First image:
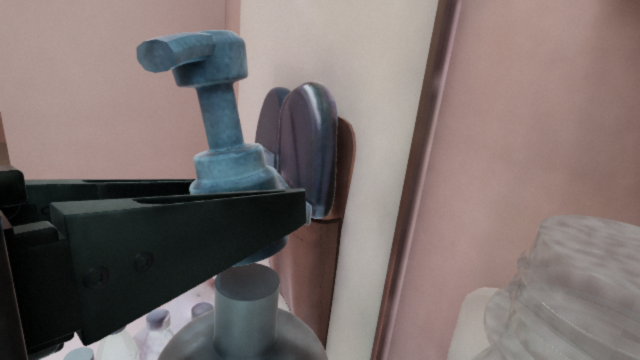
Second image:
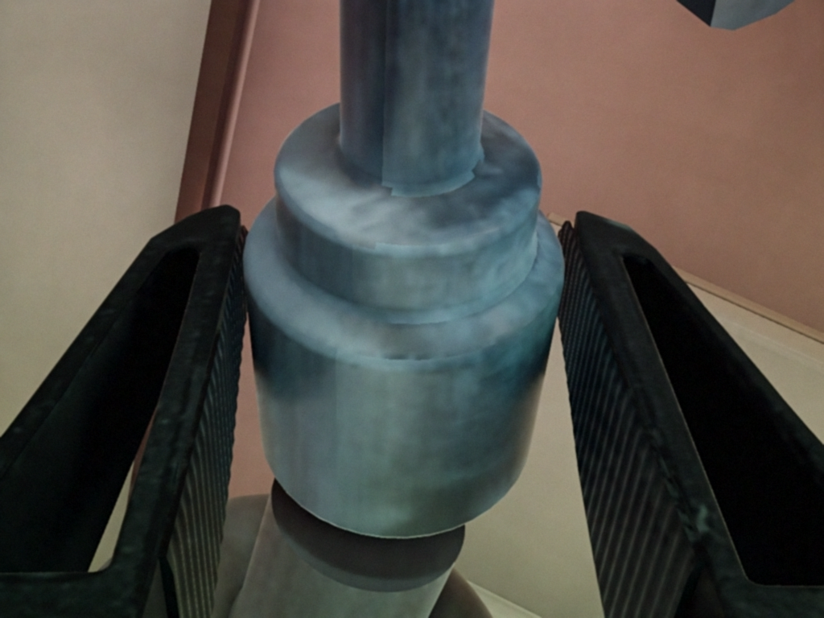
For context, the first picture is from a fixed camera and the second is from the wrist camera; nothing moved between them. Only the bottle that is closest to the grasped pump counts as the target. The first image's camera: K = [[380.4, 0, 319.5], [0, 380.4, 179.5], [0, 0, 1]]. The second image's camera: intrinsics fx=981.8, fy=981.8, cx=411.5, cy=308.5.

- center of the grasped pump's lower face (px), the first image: [248, 247]
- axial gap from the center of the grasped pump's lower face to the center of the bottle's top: 13.7 mm
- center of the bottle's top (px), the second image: [370, 506]
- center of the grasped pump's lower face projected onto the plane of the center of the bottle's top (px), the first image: [246, 279]
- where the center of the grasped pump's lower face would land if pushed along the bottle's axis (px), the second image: [365, 505]
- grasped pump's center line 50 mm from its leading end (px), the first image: [218, 106]
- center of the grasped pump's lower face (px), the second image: [396, 425]
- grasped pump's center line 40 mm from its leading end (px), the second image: [411, 114]
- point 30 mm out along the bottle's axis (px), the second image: [444, 315]
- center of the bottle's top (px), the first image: [247, 280]
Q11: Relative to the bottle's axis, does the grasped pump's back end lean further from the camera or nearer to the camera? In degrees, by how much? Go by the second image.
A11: nearer, 10 deg
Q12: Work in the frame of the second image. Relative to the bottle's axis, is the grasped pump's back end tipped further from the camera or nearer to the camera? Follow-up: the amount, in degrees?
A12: nearer, 10 deg
